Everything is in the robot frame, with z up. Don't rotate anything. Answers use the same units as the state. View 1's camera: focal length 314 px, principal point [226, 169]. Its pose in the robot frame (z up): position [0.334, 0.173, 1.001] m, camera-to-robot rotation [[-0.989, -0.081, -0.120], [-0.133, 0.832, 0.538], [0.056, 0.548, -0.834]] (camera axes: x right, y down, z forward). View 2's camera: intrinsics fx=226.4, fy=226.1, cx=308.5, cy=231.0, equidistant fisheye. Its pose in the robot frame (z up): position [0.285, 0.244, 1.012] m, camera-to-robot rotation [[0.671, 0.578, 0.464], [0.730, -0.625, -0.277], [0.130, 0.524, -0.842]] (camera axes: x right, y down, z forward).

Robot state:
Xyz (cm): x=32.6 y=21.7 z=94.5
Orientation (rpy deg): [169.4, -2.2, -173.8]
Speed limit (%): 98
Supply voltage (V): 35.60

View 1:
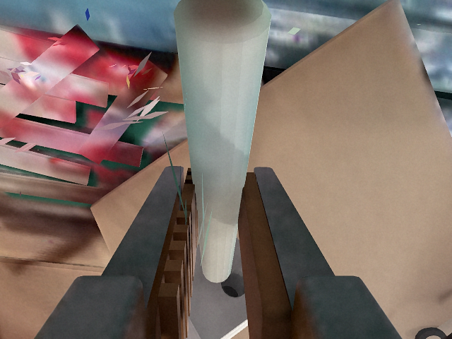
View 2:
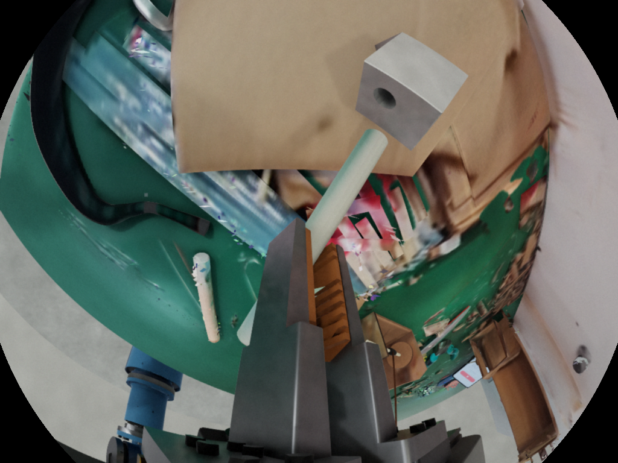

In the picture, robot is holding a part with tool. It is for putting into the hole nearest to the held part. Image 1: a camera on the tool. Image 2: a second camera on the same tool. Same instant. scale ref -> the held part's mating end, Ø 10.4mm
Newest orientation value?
[169.4, -2.2, -173.8]
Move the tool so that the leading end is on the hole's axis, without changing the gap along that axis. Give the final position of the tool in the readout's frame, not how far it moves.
x=31.7 y=21.7 z=94.5
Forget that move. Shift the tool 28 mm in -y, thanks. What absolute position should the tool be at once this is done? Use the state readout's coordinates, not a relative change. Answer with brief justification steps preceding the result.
Now at x=32.6 y=21.7 z=94.5
Move by x=0.0 y=-2.8 z=0.0
x: 32.6 + 0.0 = 32.6
y: 21.7 - 2.8 = 18.9
z: 94.5 + 0.0 = 94.5
Answer: x=32.6 y=18.9 z=94.5
